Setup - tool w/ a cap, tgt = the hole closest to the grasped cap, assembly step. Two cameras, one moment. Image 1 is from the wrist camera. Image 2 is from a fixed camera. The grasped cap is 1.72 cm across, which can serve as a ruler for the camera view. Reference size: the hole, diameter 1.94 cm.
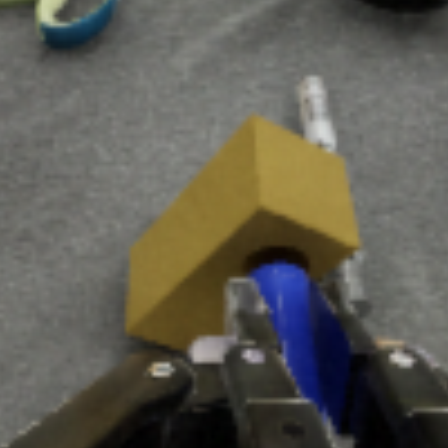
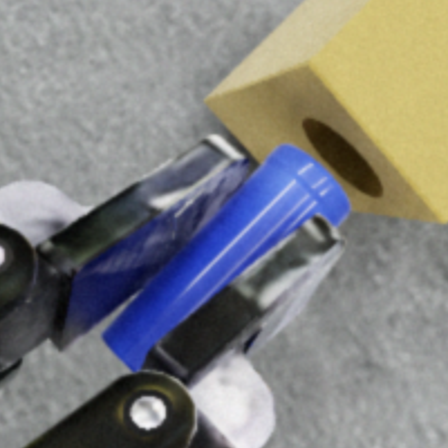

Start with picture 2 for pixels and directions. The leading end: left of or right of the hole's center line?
left
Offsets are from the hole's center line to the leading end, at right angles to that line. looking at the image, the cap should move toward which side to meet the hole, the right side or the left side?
the right side
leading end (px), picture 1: [276, 280]
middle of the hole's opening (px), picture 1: [275, 267]
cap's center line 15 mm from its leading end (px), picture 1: [281, 326]
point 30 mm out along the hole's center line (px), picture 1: [284, 360]
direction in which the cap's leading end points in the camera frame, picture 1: [0.01, -0.78, 0.63]
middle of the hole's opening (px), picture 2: [342, 158]
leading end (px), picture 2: [316, 176]
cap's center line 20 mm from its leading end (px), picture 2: [237, 259]
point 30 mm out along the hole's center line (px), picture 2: [224, 279]
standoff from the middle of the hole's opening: 6.0 mm
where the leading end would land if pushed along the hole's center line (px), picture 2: [340, 152]
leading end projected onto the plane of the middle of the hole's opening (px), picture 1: [274, 263]
